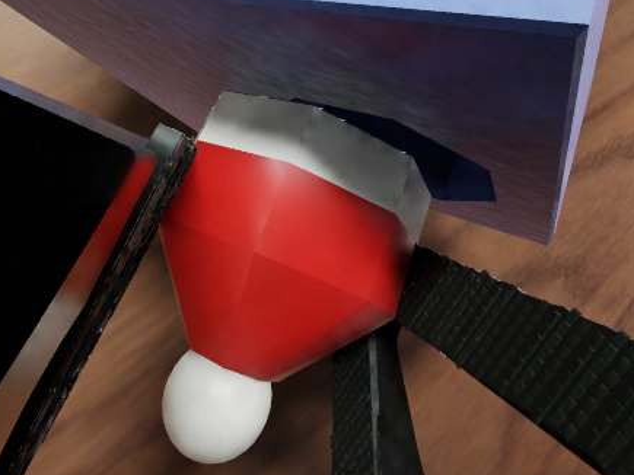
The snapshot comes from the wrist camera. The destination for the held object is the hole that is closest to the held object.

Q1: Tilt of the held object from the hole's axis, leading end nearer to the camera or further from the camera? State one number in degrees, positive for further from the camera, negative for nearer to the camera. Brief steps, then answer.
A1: Leading end at (316, 153)
30 mm back along its center line: (248, 321)
If it were straight, that would be at (246, 319)
The difference has a component of 2.7 px nearer to the camera
At about 1.11 px/mm, that's 2.7 / 1.11 = 2.4 mm
Its tail end leans asin(2.4 / 30) = 5° that way, so its leading end points further from the camera
Answer: 5
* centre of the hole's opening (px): (378, 156)
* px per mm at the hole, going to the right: 5.4
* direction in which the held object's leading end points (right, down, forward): [0.36, -0.86, 0.36]
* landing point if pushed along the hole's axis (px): (325, 131)
